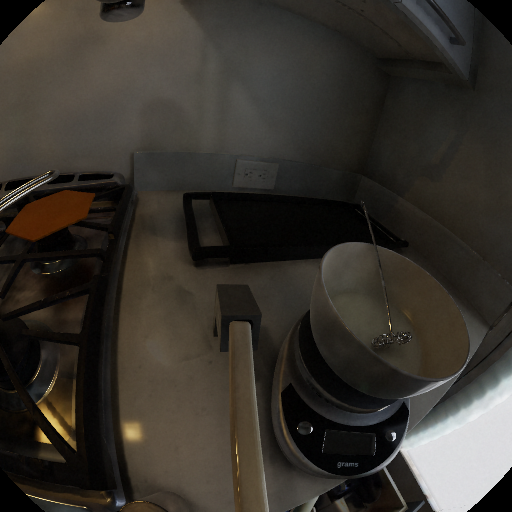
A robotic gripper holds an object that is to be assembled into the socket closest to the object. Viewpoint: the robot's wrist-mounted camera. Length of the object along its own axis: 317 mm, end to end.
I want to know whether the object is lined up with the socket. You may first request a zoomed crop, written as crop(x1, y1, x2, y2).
crop(190, 300, 300, 410)
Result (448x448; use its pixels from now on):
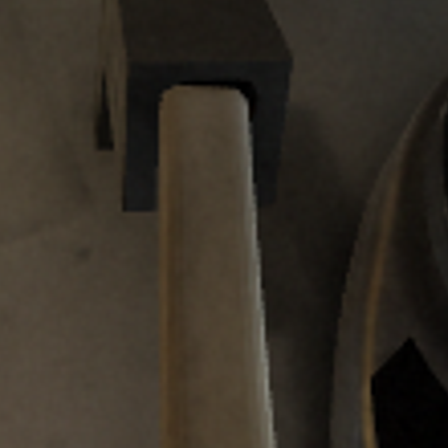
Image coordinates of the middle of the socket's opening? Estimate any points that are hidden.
(214, 103)
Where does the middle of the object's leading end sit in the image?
(203, 93)
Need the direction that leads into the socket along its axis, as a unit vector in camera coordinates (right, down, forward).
[-0.22, -0.28, 0.94]
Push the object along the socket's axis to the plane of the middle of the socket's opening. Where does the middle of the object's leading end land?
(198, 79)
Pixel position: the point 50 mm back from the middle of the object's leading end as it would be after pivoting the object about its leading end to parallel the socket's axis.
(264, 296)
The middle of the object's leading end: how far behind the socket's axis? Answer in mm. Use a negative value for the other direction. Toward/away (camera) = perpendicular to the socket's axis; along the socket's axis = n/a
-6
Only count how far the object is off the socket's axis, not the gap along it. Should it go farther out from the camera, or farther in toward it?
Farther out from the camera, 6 mm.
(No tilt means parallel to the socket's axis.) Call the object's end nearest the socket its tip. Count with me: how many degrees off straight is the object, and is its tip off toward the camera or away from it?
16 degrees, toward the camera.
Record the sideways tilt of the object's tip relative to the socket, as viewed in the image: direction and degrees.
Right, 11°
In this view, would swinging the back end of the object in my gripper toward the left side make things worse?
Yes
